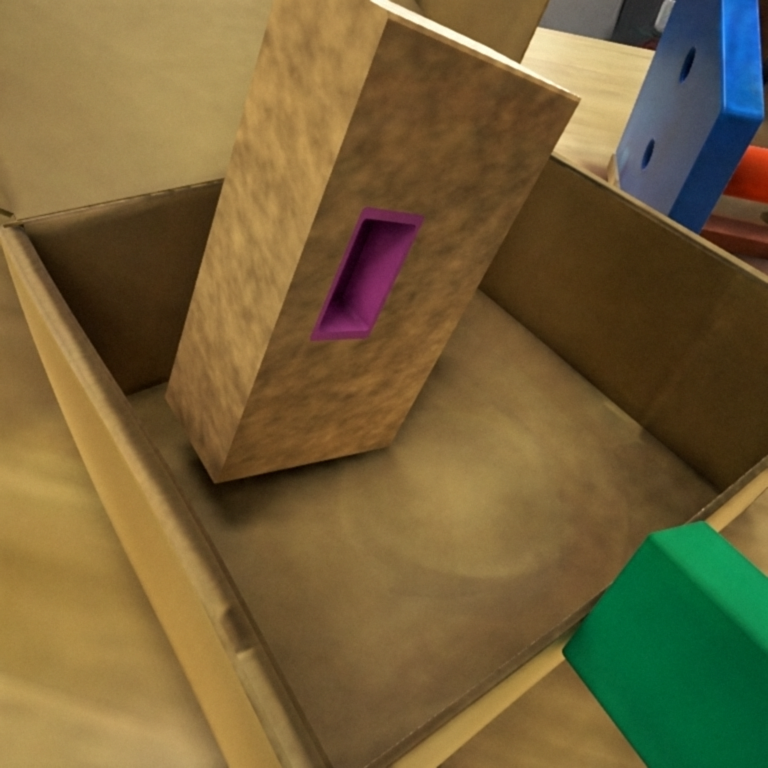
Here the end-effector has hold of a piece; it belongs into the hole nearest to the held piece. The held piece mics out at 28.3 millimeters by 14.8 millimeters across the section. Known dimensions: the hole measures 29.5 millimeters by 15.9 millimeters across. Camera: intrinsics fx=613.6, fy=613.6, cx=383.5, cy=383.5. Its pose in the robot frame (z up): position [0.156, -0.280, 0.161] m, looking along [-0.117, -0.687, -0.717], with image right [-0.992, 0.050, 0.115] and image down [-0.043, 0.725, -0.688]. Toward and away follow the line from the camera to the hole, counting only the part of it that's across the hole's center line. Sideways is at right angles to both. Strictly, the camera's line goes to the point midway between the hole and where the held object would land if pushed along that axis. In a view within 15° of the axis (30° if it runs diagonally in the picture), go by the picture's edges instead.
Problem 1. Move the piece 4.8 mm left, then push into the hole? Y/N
No. That move goes the wrong way. Tilt the piece's tail end 11° farther from the camera, pivoting on its leading end. Shift the piece 4.8 mm right. Then push it straight in.

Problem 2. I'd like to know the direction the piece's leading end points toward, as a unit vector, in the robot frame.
[0.40, -0.90, -0.14]

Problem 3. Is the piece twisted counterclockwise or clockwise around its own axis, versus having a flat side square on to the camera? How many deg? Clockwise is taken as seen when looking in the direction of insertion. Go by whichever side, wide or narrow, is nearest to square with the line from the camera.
35° counterclockwise

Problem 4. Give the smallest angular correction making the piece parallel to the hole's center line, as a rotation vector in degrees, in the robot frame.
[-7, -4, 8]

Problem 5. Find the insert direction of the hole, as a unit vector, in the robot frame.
[0.52, -0.85, 0.00]
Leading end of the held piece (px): (628, 586)
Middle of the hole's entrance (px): (366, 279)
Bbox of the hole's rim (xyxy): [316, 218, 417, 332]
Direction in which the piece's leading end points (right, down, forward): [-0.46, -0.58, 0.67]
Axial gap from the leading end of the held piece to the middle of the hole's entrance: 82.6 mm
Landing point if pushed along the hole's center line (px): (351, 295)
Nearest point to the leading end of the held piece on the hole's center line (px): (651, 566)
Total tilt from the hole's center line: 11°
